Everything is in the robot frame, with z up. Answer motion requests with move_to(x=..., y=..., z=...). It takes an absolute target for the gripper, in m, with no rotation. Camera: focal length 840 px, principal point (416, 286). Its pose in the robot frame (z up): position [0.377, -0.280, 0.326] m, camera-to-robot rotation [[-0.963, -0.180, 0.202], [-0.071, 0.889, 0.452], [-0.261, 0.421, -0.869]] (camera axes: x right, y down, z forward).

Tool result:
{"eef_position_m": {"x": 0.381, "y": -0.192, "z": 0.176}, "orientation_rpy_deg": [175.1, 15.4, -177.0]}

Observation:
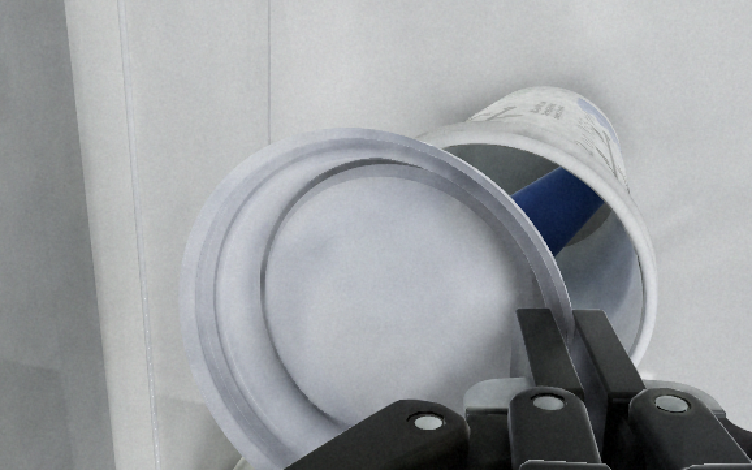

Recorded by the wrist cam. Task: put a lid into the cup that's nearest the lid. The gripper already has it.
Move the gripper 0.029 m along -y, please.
move_to(x=0.381, y=-0.221, z=0.176)
